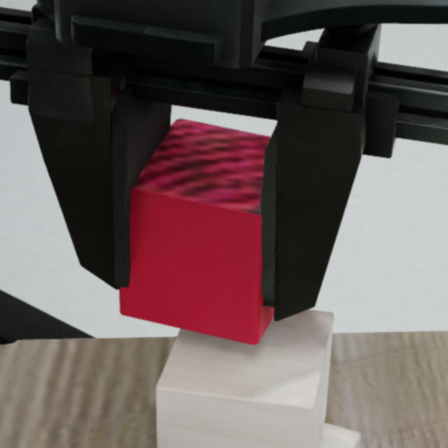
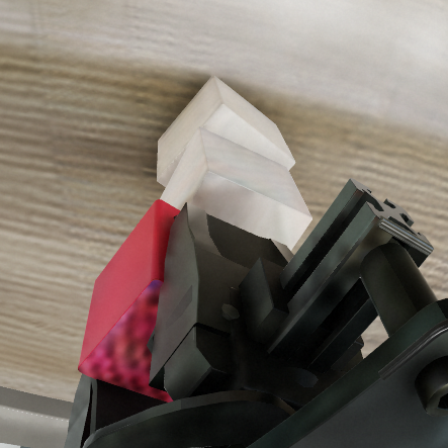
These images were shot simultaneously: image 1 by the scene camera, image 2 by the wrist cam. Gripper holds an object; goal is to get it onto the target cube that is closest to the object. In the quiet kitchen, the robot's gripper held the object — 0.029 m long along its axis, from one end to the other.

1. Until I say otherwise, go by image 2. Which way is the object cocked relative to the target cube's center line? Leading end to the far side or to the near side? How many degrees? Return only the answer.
0 deg

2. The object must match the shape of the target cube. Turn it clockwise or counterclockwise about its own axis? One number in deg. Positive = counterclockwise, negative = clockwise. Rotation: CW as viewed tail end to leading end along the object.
8

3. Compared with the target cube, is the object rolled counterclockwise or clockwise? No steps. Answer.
Clockwise

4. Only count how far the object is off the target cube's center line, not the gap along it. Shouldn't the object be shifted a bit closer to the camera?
Yes

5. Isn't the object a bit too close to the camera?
No

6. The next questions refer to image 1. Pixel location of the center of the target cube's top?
(250, 346)

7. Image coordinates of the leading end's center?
(214, 288)

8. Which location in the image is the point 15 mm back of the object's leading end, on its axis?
(215, 227)

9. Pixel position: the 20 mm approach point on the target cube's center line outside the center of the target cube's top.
(253, 263)

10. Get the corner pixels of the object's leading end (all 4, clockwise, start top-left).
(177, 237), (302, 264), (257, 346), (117, 314)

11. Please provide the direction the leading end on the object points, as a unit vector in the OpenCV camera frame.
[-0.11, 0.87, 0.49]

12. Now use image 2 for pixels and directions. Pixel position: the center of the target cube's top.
(232, 245)

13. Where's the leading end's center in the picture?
(174, 270)

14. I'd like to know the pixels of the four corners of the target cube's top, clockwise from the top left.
(207, 170), (315, 219), (252, 307), (151, 269)

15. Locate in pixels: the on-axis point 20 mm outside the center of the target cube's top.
(242, 297)

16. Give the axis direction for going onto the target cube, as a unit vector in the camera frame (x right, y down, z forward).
[0.03, -0.50, 0.86]

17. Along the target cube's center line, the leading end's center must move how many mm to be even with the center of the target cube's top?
5 mm

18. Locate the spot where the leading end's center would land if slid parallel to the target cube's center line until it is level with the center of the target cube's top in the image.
(174, 259)

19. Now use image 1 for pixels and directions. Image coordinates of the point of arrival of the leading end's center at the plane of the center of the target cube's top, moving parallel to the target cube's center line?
(214, 307)

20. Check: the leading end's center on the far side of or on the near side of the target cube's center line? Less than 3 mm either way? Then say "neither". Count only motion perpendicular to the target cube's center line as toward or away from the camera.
Far side
